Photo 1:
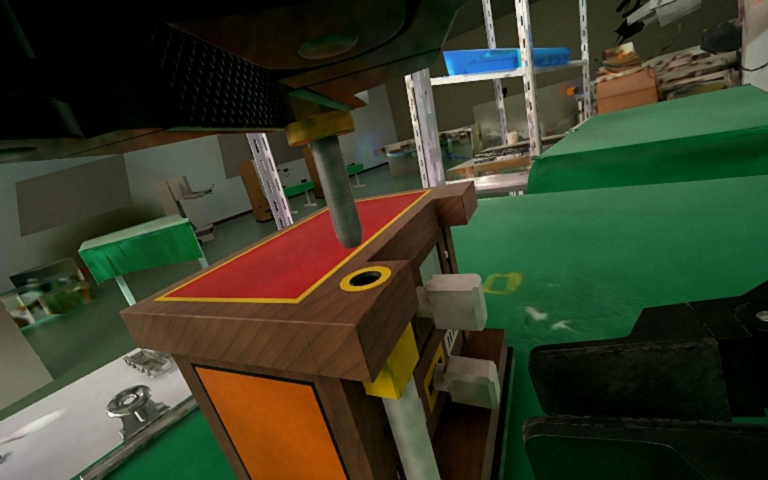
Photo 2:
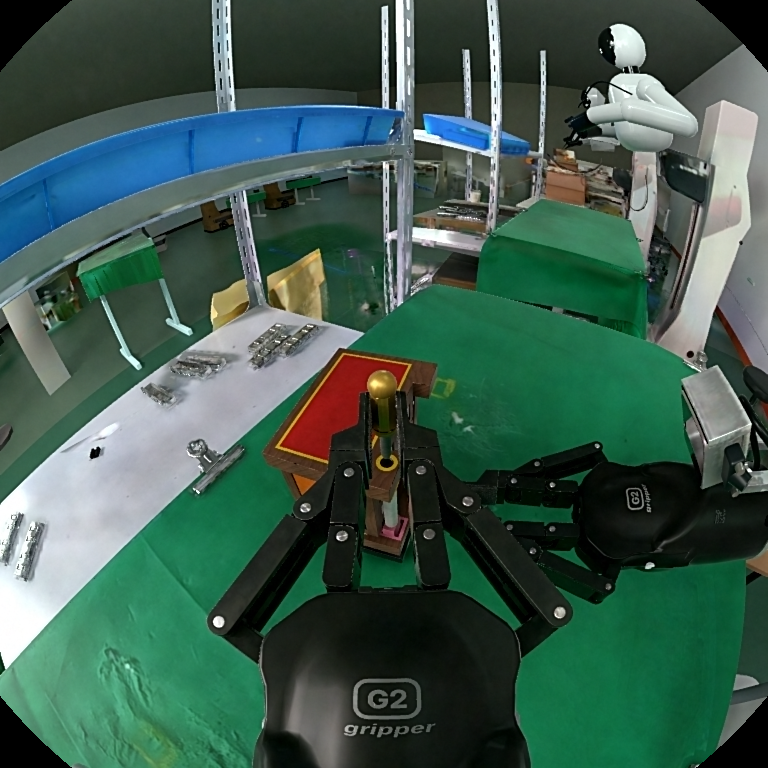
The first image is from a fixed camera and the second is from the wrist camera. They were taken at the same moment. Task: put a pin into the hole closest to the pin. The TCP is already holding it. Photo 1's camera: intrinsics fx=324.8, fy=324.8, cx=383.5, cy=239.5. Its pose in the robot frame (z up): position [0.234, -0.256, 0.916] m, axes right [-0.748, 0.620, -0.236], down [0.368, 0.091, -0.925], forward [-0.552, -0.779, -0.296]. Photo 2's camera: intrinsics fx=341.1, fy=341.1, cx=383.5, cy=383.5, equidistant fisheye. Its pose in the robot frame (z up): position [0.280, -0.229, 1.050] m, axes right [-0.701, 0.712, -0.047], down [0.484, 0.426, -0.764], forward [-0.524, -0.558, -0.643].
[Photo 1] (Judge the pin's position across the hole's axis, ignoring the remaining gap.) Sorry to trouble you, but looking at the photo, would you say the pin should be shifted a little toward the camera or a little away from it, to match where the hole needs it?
away

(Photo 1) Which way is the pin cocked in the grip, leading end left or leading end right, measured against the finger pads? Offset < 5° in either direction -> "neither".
neither
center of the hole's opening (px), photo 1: (365, 278)
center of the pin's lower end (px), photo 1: (353, 245)
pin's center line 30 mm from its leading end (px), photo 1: (314, 108)
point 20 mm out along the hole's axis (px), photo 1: (343, 199)
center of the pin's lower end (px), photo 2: (386, 456)
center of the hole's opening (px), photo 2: (386, 462)
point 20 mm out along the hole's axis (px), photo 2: (385, 440)
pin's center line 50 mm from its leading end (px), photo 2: (382, 389)
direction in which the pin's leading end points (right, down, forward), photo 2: [0.04, 0.78, 0.63]
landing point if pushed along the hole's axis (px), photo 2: (387, 466)
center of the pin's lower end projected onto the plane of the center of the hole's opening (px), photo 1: (364, 283)
